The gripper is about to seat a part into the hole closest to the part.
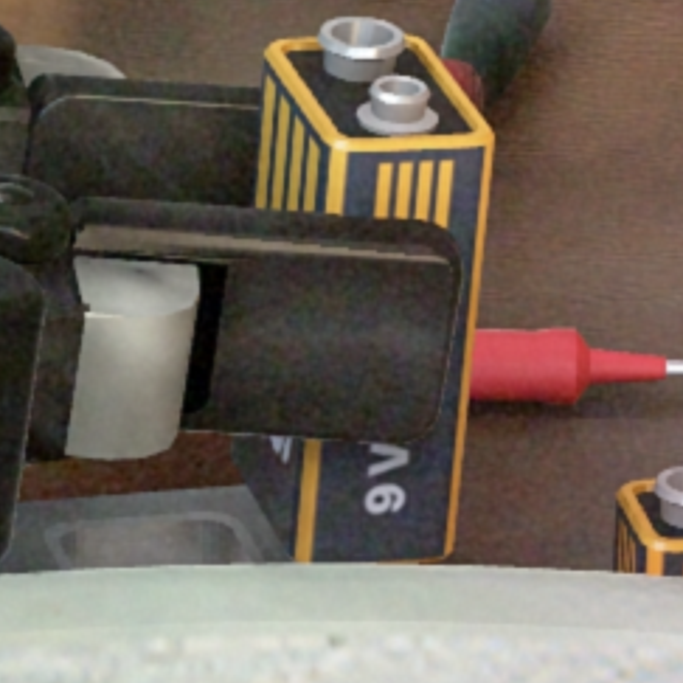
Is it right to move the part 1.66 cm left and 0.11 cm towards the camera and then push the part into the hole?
No. Tilt the part's back end 3° left and 4° away from the camera, pivoting on its leading end. Then make that move, and push it straight in.
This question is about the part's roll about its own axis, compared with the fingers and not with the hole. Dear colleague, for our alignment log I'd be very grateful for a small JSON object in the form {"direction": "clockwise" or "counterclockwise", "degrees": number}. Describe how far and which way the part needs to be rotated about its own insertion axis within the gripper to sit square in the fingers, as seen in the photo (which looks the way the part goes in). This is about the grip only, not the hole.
{"direction": "clockwise", "degrees": 7}
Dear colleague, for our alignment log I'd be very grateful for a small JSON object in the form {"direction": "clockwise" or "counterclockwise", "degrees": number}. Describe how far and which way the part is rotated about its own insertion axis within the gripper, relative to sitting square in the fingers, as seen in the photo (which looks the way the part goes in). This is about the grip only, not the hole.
{"direction": "counterclockwise", "degrees": 7}
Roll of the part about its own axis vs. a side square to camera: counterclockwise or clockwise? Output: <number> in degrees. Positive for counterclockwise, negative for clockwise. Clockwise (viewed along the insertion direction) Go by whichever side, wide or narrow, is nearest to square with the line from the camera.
19
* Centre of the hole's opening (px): [170, 577]
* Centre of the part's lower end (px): [340, 507]
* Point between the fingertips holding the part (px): [418, 267]
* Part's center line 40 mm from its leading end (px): [374, 135]
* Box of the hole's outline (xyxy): [53, 517, 291, 639]
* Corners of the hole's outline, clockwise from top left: [53, 531], [225, 517], [291, 624], [112, 639]
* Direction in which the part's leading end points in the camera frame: [-0.07, 0.89, 0.45]
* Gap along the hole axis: 0.75 cm
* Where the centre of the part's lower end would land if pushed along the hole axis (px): [338, 576]
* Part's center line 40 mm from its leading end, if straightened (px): [351, 124]
